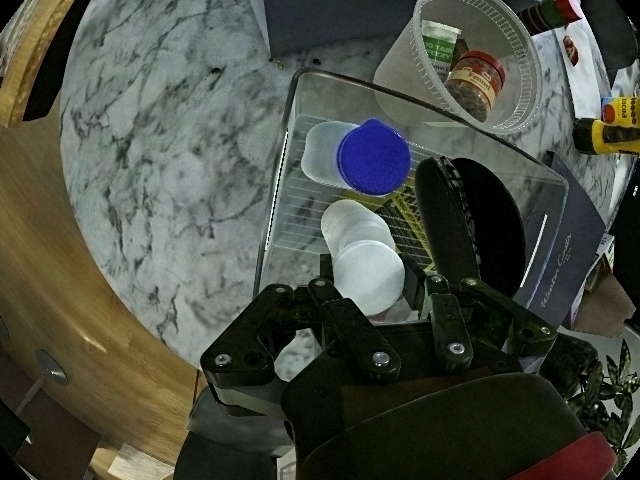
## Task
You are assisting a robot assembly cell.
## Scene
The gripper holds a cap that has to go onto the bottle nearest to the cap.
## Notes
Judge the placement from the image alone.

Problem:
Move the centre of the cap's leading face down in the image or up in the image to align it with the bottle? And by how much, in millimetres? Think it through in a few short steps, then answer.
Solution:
Leading end at (365, 275), bottle at (369, 252)
Gap along the axis ≈ 28.5 mm
Pushed straight on, it lands at (355, 259)
Its miss has a component of 5.6 px down in the image
Scale that way ≈ 1.27 px/mm
Offset = 5.6 / 1.27 = 4.4 mm
So: 4.4 mm up
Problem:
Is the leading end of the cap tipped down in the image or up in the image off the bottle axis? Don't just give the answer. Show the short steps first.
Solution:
Leading end at (365, 275)
10 mm back along its center line: (368, 281)
If it were straight, that would be at (369, 282)
The difference has a component of 1.5 px up in the image
At about 1.49 px/mm, that's 1.5 / 1.49 = 1.0 mm
Its back end leans asin(1.0 / 10) = 6° that way, so its leading end points down in the image
So: Down
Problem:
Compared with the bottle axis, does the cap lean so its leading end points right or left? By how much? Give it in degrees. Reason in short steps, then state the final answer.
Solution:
Leading end at (365, 275)
10 mm back along its center line: (368, 281)
If it were straight, that would be at (369, 282)
The difference has a component of 1.5 px left
At about 1.59 px/mm, that's 1.5 / 1.59 = 0.9 mm
Its back end leans asin(0.9 / 10) = 5° that way, so its leading end points right
So: 5 degrees right
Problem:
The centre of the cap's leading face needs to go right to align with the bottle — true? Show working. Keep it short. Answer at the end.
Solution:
Leading end at (365, 275), bottle at (369, 252)
Gap along the axis ≈ 28.5 mm
Pushed straight on, it lands at (355, 259)
Its miss has a component of 14.5 px left
Scale that way ≈ 1.31 px/mm
Offset = 14.5 / 1.31 = 11.1 mm
So: Yes
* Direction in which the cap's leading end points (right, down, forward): [-0.02, -0.20, 0.98]
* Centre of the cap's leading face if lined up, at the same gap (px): (382, 268)
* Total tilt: 8 degrees
